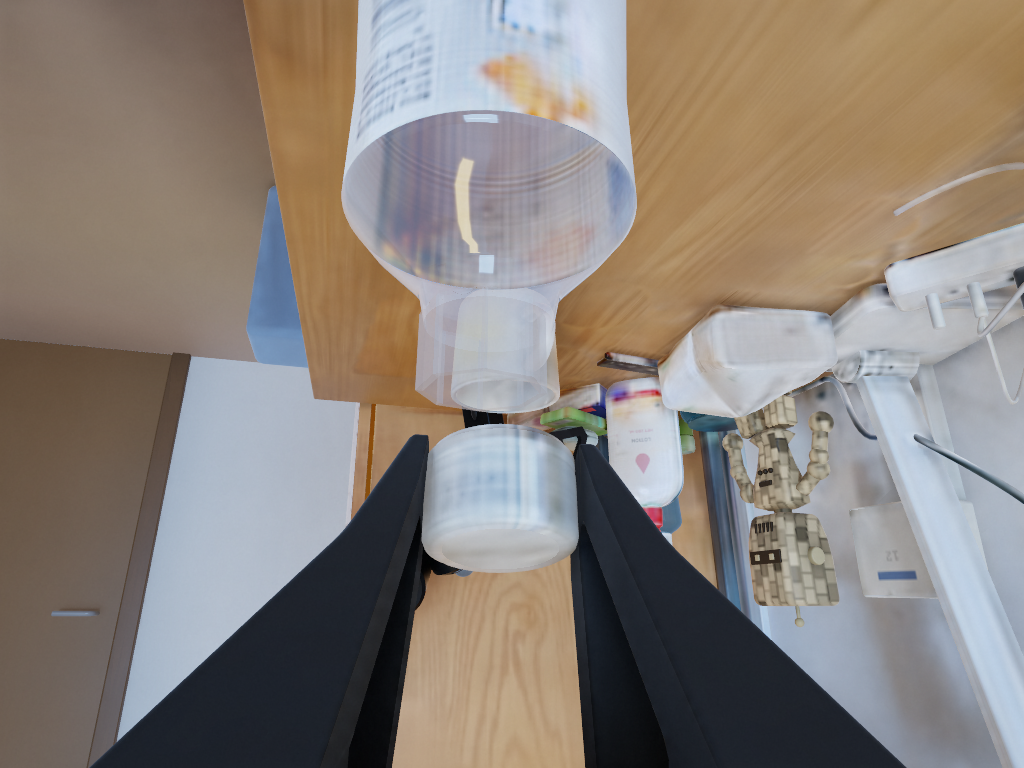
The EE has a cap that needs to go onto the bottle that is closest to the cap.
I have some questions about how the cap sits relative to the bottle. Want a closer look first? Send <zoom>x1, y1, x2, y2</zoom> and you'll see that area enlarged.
<zoom>320, 260, 620, 560</zoom>
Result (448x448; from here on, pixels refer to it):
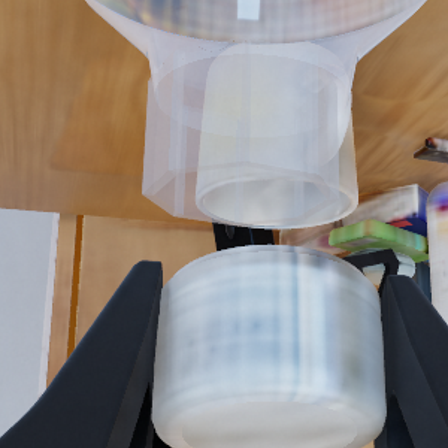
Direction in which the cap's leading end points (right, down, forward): [-0.02, -0.82, 0.57]
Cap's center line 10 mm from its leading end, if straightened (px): (268, 368)
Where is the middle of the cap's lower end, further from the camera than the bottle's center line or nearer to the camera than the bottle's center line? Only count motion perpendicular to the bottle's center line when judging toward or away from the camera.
Further
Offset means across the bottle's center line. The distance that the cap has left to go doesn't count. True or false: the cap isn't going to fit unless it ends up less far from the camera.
True
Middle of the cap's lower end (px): (268, 293)
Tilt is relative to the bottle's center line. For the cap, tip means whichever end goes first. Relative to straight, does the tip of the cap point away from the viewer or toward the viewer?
away
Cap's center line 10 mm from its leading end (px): (269, 362)
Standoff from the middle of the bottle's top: 0.0088 m
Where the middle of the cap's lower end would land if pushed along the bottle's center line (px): (269, 230)
